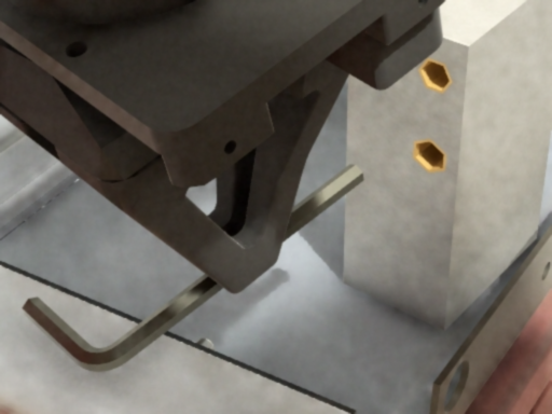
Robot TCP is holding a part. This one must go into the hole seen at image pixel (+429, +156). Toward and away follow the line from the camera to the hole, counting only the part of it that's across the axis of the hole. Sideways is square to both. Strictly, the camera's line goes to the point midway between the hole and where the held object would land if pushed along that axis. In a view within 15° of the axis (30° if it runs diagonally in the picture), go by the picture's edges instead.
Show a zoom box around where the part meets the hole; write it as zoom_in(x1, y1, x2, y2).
zoom_in(220, 40, 460, 280)
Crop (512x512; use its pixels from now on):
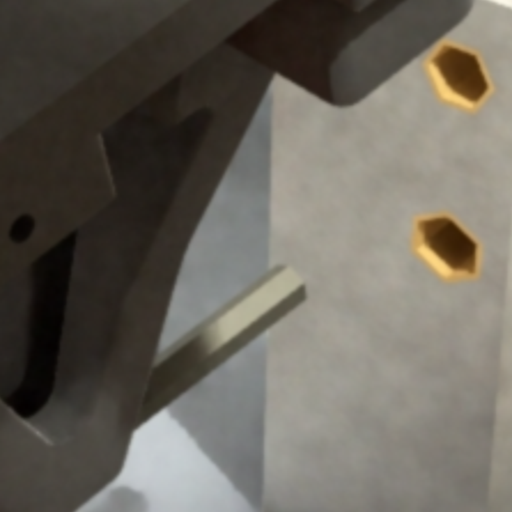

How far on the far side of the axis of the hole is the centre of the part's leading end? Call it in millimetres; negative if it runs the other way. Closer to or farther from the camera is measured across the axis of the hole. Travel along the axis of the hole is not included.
1

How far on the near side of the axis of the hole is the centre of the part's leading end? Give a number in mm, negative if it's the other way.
-1

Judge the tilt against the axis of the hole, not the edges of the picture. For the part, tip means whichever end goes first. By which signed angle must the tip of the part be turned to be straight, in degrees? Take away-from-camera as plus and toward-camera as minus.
+17°

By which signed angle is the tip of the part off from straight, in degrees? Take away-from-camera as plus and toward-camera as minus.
-17°
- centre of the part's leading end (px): (292, 281)
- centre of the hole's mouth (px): (446, 247)
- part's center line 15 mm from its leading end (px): (198, 351)
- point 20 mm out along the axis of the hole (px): (355, 325)
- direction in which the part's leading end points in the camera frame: [0.75, -0.55, 0.38]
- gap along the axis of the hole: 22 mm
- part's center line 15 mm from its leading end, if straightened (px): (217, 343)
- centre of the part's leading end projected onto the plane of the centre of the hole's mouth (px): (394, 197)
